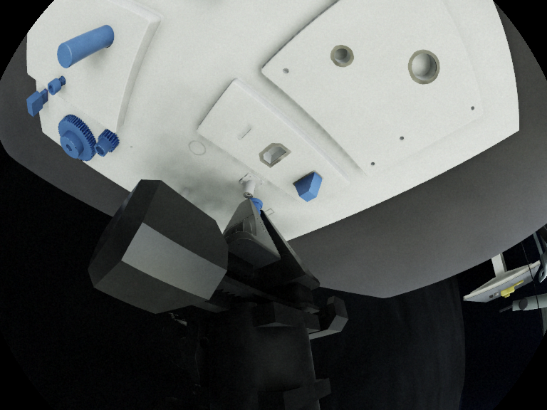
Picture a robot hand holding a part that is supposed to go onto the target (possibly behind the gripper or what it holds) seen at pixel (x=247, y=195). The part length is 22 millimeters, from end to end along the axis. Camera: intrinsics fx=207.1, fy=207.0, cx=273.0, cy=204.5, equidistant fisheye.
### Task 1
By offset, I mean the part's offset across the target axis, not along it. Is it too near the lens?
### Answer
No
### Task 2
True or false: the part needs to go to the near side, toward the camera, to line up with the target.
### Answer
True
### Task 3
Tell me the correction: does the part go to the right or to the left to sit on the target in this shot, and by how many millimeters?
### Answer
To the left, 7.3 millimeters
